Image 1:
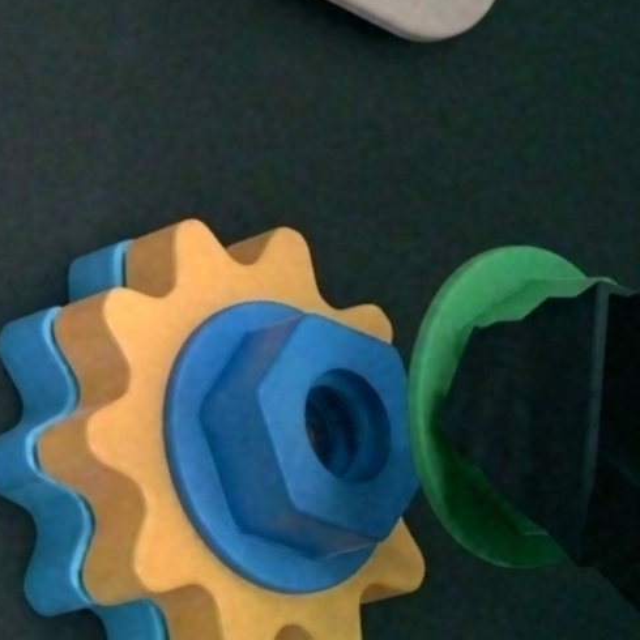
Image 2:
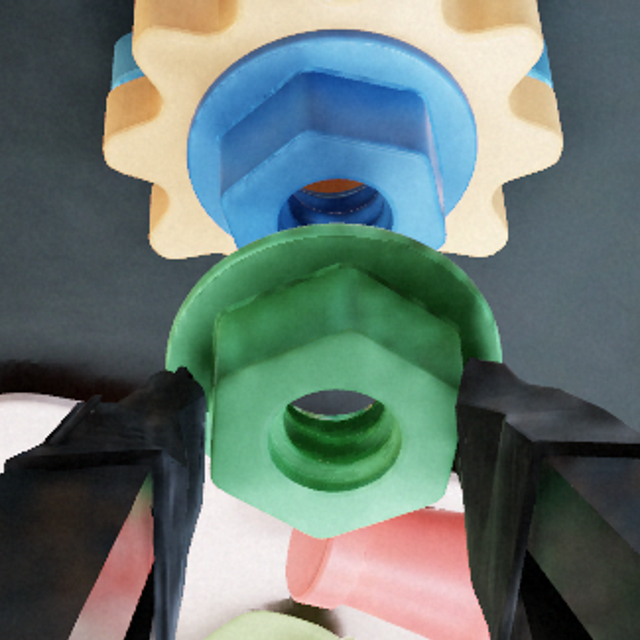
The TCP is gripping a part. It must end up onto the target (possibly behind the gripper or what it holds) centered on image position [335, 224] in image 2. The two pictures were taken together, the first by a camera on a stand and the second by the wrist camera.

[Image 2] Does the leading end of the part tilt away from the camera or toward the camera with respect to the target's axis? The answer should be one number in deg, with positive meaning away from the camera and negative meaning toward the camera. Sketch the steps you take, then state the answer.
If it were straight, the part would be seen about 49° from end-on
It's seen about 37° from end-on
Its rear end leans 49 - 37 = 12° toward the camera, so its leading end points away from the camera
Final answer: 12

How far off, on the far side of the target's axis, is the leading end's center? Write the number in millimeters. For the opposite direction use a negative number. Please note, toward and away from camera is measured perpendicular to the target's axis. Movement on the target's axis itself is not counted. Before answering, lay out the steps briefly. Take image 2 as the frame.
Image 2: leading end at (332, 364), target at (335, 224)
Image 1: leading end at (513, 406), target at (350, 426)
Let g be the gap along the axis, d the offset away from image 2's camera, and s the offset to the right in image 2
s ≈ -0.9 mm
In image 2 it looks 14.2 mm out along the axis: 0.69 g + 0.73 d = 14.2
In image 1 it looks 2.8 mm across the axis (down is positive): -0.99 d - 0.16 s = 2.8
Solving: g = 23.4 mm, d = -2.7 mm
Final answer: -2.7

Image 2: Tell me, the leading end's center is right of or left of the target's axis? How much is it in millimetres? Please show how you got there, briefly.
Leading end at (332, 364), target at (335, 224)
Gap along the axis ≈ 23.6 mm
Pushed straight on, it lands at (326, 206)
Its miss has a component of 7.8 px left
Scale that way ≈ 8.86 px/mm
Offset = 7.8 / 8.86 = 0.9 mm
Final answer: Left, 0.9 mm
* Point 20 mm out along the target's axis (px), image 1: (479, 388)
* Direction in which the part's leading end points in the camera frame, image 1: [-0.64, 0.04, 0.77]
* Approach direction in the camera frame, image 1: [-0.61, 0.24, 0.75]
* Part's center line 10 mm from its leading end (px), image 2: (334, 426)
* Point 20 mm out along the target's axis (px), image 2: (340, 356)
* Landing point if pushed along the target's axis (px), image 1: (359, 450)

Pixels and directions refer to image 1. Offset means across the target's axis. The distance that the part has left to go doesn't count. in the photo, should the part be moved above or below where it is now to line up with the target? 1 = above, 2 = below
1

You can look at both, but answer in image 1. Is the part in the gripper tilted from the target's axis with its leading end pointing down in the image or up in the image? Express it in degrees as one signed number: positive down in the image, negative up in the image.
-11

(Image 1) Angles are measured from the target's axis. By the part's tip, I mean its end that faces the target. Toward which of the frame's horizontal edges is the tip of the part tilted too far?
Toward the top edge
